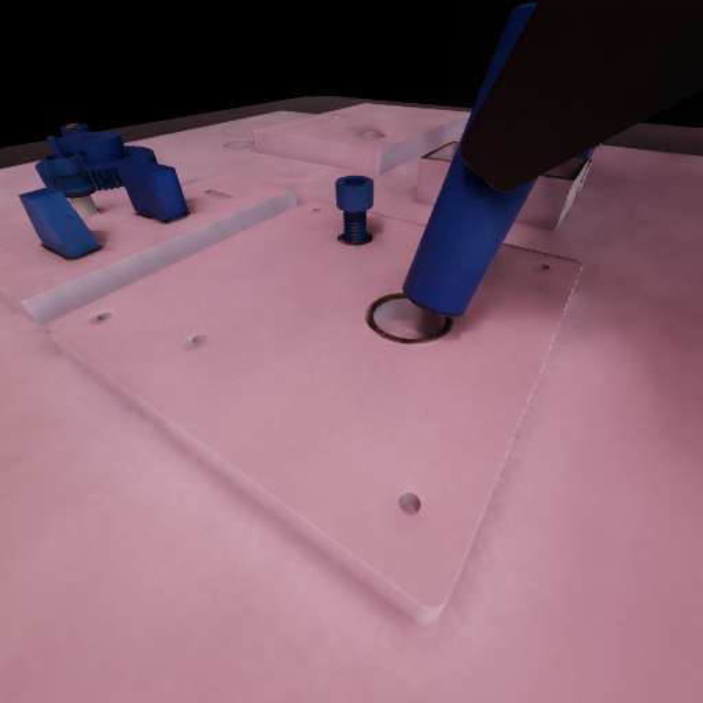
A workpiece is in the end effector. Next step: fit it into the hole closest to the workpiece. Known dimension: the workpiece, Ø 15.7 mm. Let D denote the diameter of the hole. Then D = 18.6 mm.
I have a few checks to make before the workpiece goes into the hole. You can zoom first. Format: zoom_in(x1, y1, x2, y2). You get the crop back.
zoom_in(320, 150, 620, 450)
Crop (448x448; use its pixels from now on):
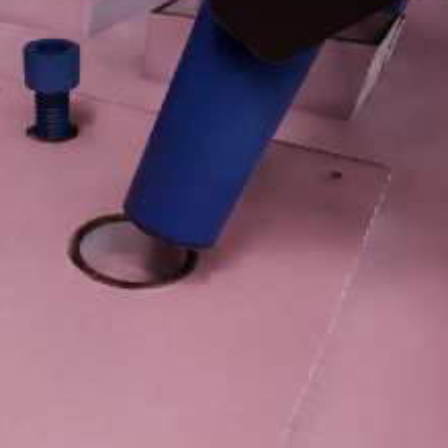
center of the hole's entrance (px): (133, 247)
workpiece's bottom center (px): (169, 223)
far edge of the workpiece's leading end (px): (168, 203)
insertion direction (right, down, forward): [0.02, 0.75, 0.67]
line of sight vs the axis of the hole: 54°
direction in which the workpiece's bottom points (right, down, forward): [-0.27, 0.78, 0.57]
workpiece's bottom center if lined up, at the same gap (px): (137, 205)
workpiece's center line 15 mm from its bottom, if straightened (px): (184, 131)
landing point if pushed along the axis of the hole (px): (161, 266)

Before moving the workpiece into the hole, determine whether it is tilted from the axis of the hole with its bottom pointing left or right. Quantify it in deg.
left, 15°

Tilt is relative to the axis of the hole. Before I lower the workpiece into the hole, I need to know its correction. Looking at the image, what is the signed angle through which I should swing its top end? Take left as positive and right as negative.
15°

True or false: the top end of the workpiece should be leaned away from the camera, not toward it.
False

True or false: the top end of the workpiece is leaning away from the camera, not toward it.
True

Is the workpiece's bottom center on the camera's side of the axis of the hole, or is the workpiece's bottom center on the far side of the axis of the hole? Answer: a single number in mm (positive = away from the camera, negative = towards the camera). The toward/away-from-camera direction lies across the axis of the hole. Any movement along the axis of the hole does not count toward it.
-4.4

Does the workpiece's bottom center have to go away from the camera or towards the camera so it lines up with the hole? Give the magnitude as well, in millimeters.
away, 4.4 mm
